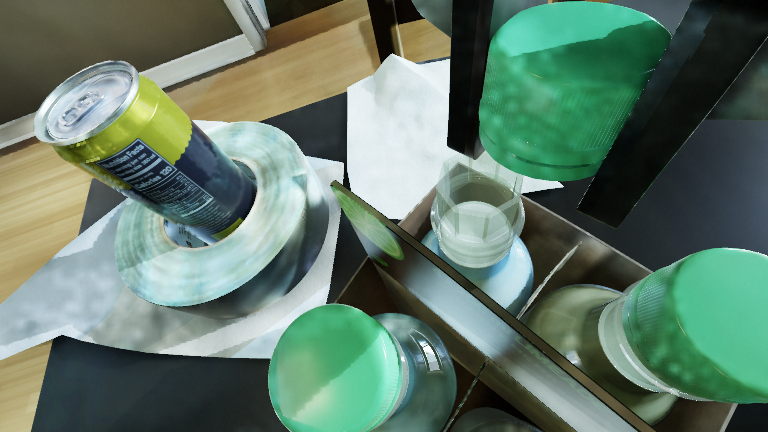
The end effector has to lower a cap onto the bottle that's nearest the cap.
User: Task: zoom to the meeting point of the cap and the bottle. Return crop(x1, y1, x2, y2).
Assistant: crop(390, 0, 720, 330)
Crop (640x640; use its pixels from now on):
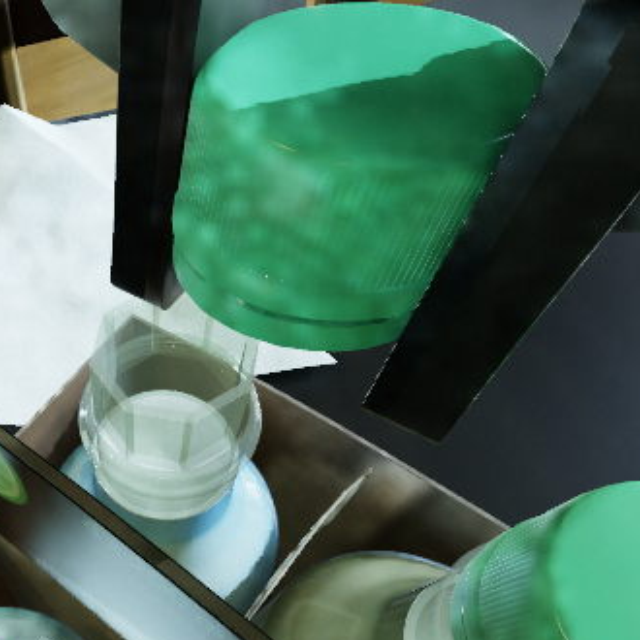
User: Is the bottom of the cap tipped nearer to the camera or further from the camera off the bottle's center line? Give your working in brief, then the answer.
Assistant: If it were straight, the cap would be seen about 41° from end-on
It's seen about 52° from end-on
Its rear end leans 52 - 41 = 11° further from the camera, so its bottom points nearer to the camera
Answer: nearer
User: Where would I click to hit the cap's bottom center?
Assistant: x=303, y=258
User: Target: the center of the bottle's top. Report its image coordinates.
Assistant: x=173, y=349
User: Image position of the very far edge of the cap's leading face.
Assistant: x=313, y=184
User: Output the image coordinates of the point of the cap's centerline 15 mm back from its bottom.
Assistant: x=353, y=111
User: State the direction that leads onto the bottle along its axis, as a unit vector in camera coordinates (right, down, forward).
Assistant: [0.20, 0.45, 0.87]
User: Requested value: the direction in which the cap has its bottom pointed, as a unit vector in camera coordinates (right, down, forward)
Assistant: [0.12, 0.60, 0.79]
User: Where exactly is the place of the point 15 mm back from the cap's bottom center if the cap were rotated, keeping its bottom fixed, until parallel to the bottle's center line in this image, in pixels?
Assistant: x=346, y=131
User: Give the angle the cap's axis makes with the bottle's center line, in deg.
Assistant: 10°
